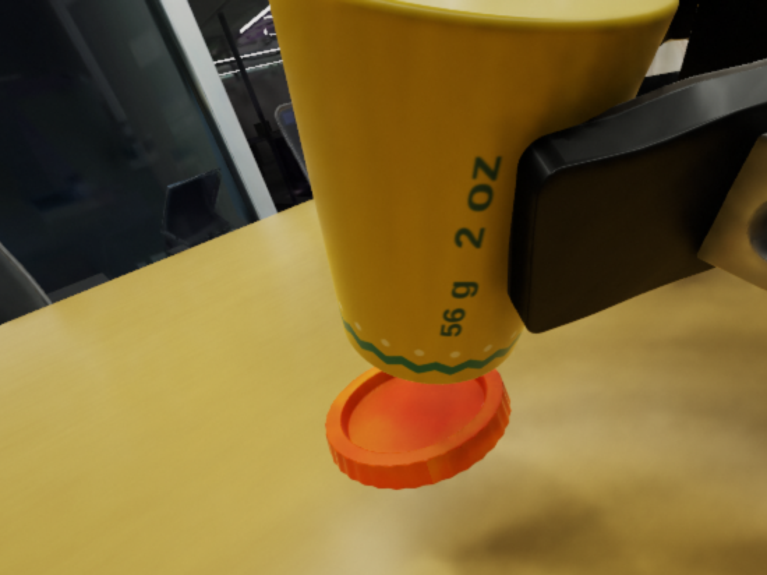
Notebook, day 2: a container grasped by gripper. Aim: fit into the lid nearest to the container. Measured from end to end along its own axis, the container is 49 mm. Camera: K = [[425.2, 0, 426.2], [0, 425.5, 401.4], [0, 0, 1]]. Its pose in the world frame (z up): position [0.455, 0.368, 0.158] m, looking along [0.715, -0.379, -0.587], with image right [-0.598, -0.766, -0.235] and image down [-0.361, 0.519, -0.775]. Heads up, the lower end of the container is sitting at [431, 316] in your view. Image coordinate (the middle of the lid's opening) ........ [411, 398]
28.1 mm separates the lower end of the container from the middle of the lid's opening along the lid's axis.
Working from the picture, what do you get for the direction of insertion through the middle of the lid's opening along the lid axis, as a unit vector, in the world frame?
[0.00, 0.00, -1.00]

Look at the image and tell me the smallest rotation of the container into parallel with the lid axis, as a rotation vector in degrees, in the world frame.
[-3, 25, 0]

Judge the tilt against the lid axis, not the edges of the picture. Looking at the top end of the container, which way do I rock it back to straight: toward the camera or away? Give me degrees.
Away from the camera, 20°

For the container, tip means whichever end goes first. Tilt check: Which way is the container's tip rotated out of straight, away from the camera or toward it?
The tip is rotated 20° away from the camera.

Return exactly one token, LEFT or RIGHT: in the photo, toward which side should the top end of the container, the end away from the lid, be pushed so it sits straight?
LEFT

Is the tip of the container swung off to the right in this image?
No.

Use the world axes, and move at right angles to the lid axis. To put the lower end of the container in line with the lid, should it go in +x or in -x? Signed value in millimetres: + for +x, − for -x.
18

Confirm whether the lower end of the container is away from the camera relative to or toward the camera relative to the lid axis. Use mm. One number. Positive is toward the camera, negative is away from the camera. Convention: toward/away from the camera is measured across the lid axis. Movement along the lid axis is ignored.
15
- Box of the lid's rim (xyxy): [341, 357, 485, 451]
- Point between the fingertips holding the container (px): [438, 175]
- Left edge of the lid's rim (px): [340, 419]
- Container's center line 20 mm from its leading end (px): [442, 221]
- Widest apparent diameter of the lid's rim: 149 px
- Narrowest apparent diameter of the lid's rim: 86 px
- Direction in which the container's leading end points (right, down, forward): [-0.07, 0.58, 0.81]
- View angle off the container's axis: 47 deg
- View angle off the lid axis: 55 deg
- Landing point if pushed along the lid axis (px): [459, 423]
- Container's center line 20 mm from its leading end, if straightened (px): [404, 209]
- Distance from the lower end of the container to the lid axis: 18 mm
